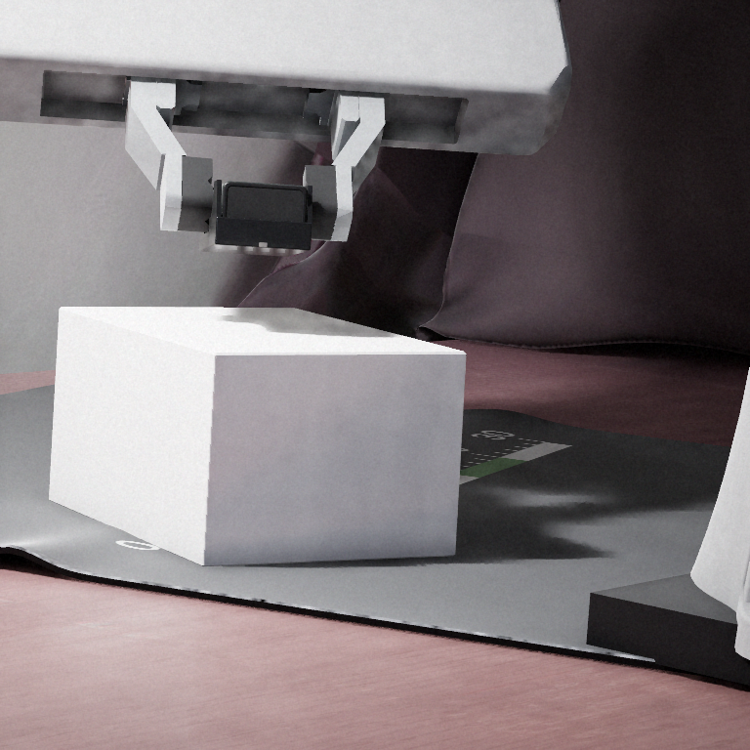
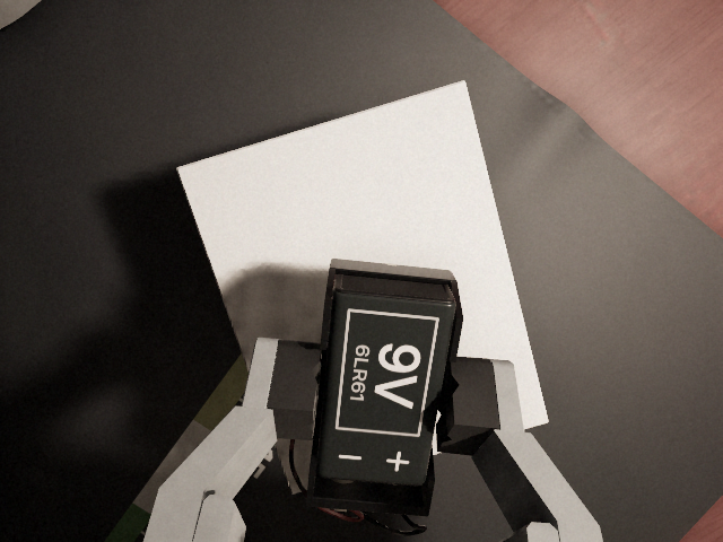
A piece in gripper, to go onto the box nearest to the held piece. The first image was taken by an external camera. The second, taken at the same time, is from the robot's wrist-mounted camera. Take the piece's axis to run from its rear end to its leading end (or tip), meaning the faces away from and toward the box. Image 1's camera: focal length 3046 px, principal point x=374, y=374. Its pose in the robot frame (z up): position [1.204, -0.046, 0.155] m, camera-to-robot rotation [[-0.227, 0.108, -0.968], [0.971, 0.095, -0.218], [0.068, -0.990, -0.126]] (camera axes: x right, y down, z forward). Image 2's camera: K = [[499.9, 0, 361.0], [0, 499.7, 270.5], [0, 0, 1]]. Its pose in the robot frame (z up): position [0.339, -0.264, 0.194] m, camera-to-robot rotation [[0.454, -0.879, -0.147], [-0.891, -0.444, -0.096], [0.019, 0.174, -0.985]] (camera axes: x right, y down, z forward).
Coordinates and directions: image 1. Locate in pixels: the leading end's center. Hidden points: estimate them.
x=253, y=250
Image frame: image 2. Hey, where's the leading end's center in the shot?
x=378, y=365
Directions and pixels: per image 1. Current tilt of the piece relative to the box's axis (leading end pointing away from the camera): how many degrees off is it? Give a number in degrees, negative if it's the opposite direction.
-8
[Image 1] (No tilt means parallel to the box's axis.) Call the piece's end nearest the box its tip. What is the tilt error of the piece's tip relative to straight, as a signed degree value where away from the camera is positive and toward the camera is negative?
-8°
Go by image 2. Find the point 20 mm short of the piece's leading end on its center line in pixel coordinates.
x=381, y=410
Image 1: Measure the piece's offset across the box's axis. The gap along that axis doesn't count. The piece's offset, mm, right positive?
-3 mm
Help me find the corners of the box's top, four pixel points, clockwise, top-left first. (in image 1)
x=57, y=305, x=295, y=307, x=468, y=352, x=214, y=352
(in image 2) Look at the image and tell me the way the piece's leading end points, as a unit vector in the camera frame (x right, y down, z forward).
[0.00, -0.30, 0.95]
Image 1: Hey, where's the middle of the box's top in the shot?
x=257, y=328
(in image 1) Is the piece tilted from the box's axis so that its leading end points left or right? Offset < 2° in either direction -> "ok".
ok
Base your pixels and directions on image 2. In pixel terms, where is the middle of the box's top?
x=372, y=302
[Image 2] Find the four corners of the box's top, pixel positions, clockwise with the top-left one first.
x=173, y=167, x=466, y=77, x=551, y=424, x=291, y=497
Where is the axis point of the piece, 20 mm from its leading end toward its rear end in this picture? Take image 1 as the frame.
x=256, y=186
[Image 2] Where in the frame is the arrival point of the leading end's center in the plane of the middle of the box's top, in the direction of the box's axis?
x=374, y=338
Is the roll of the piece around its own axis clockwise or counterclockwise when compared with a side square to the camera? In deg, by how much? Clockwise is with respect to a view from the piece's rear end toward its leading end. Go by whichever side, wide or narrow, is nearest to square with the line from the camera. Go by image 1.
counterclockwise, 6°
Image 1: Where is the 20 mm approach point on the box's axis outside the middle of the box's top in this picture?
x=261, y=263
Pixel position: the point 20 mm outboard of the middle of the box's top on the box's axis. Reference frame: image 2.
x=375, y=321
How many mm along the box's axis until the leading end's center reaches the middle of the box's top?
23 mm
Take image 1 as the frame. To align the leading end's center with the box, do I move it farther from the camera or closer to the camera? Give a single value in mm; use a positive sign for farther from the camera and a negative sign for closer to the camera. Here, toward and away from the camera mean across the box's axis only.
-11
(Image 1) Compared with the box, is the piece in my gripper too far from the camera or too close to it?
It's too far from the camera.
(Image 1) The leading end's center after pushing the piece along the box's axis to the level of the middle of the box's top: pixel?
x=248, y=323
